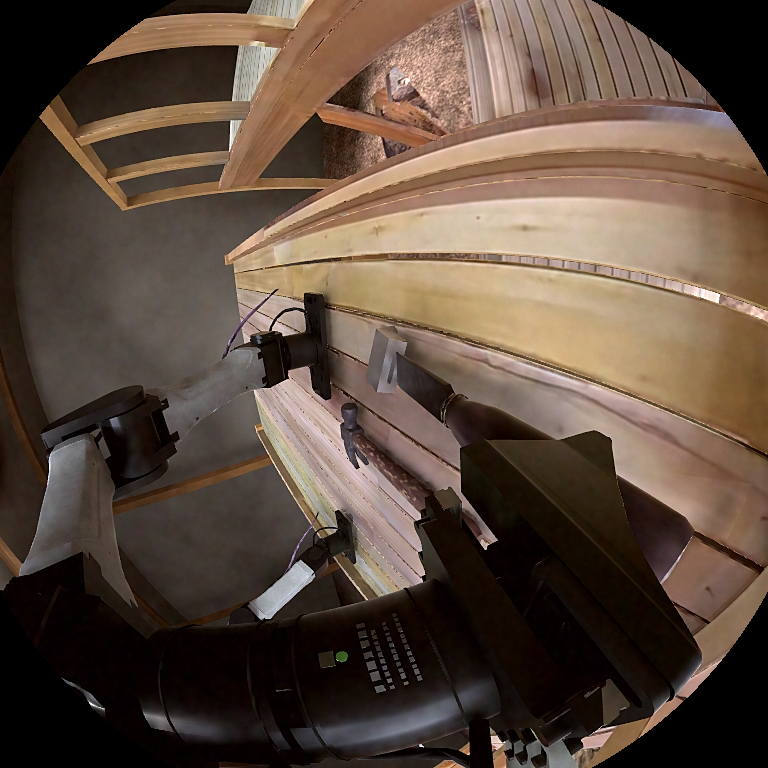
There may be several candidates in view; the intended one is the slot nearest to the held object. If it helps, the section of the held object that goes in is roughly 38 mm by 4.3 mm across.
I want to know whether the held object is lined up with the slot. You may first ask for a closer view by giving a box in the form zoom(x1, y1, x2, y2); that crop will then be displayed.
zoom(330, 310, 460, 440)
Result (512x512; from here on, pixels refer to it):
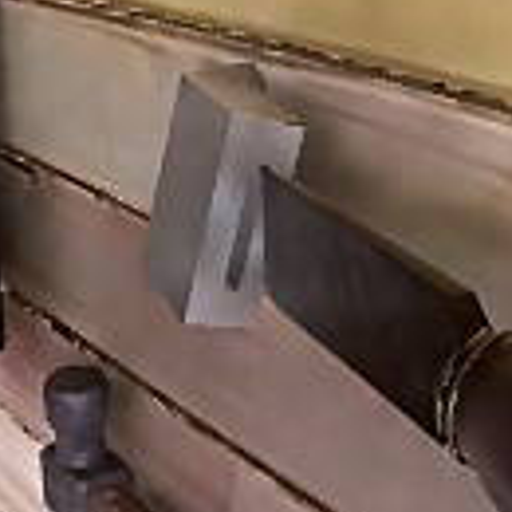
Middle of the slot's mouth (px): (245, 229)
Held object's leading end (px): (264, 230)
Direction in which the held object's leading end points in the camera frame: [-0.33, -0.31, 0.89]
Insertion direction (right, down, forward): [-0.30, -0.38, 0.87]
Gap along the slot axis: 0.003 m
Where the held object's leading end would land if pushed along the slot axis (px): (260, 226)
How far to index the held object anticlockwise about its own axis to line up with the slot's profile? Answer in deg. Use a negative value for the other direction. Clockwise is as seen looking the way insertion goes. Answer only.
-15
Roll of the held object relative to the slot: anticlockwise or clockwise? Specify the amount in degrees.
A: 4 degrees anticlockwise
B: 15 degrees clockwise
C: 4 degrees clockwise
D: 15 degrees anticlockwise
D
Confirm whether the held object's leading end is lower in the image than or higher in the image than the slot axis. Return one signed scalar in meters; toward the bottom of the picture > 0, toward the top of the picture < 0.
0.000
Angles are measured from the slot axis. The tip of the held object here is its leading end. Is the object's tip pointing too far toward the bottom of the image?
Yes
